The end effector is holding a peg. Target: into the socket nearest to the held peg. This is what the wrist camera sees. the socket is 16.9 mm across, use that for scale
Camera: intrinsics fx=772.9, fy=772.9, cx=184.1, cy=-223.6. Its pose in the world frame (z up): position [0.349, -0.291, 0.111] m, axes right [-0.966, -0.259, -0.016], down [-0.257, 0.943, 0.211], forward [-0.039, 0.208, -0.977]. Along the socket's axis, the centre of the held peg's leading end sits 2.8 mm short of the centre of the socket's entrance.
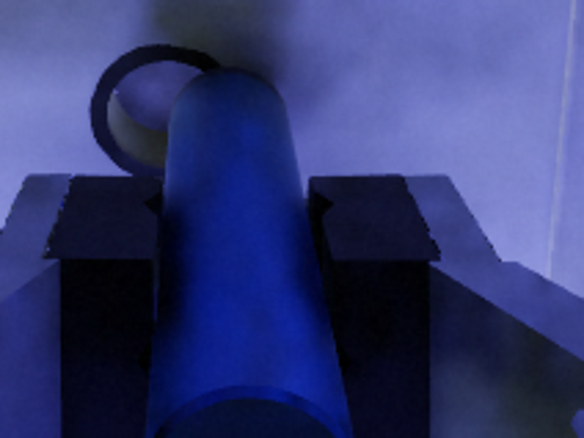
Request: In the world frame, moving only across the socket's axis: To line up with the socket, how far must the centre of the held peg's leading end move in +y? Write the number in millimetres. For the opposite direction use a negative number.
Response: 3.4
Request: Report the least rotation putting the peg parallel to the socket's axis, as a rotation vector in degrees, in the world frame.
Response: [-6, -2, 0]
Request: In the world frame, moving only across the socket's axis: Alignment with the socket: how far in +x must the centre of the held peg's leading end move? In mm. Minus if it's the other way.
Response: 7.9
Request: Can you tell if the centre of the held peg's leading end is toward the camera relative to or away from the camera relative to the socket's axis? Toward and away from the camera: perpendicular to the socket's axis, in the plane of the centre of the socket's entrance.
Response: Toward
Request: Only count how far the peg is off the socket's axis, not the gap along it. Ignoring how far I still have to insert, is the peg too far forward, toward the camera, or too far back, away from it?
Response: It's too far forward.
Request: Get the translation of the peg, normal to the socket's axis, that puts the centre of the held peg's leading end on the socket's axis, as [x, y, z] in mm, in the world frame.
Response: [7.9, 3.4, 0.0]
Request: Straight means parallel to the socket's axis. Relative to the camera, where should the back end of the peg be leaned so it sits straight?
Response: Away from the camera
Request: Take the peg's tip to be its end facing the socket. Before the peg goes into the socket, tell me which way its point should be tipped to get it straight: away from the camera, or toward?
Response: Toward
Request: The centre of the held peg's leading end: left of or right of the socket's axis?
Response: Right
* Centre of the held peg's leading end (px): [228, 121]
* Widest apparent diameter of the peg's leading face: 118 px
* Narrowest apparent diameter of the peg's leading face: 112 px
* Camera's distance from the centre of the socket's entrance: 11.9 cm
